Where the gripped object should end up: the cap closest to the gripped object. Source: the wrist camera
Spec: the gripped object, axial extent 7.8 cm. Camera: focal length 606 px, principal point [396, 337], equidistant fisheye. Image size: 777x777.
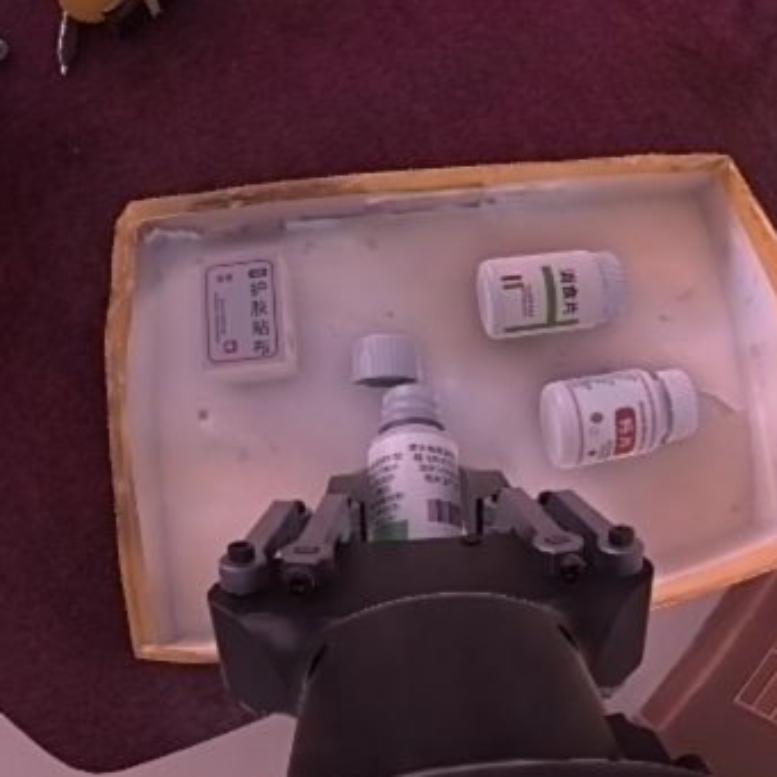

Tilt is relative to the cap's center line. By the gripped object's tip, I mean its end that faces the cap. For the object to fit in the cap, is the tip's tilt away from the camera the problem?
Yes
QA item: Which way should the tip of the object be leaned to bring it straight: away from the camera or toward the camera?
The tip should be leaned 24° toward the camera.
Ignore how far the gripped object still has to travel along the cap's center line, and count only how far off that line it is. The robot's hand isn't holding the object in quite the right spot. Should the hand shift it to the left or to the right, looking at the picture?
It should shift it to the left.
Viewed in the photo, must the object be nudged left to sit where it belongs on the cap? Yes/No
Yes
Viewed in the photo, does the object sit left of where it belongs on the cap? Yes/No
No
